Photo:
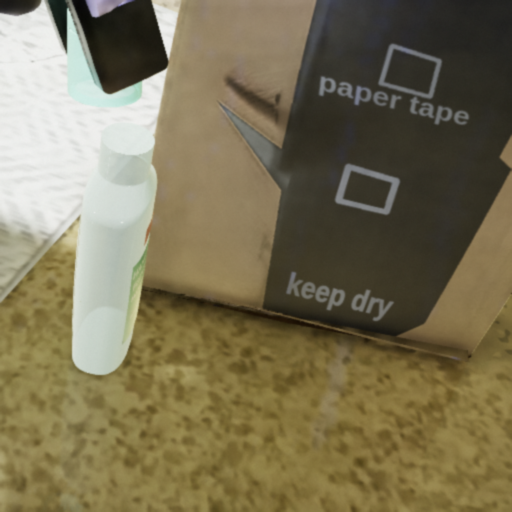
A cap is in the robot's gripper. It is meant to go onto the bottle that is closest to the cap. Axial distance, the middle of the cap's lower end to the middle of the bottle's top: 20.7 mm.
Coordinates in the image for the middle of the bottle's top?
(128,138)

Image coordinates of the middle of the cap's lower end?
(105,92)

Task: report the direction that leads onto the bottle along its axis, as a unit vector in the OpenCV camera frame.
[-0.20, 0.71, 0.67]

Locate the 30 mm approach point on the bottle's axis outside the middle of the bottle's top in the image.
(137,59)

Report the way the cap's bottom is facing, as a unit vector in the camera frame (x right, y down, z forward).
[-0.11, 0.84, 0.54]

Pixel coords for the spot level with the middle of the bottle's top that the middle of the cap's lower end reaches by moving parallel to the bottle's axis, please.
(99,146)

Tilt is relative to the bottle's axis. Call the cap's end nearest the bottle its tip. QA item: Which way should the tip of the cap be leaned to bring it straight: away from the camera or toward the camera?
The tip should be leaned 11° away from the camera.

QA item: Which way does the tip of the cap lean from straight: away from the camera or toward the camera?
The tip leans 11° toward the camera.

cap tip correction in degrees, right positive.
-4

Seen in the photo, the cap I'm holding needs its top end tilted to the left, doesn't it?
No

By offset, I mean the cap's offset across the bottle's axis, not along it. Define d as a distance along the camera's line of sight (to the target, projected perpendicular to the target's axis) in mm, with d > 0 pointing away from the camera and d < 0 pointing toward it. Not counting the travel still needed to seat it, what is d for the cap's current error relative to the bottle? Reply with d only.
-7

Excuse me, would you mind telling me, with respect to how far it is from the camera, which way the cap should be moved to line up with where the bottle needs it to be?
Farther from the camera

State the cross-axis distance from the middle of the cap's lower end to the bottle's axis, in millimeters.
11 mm
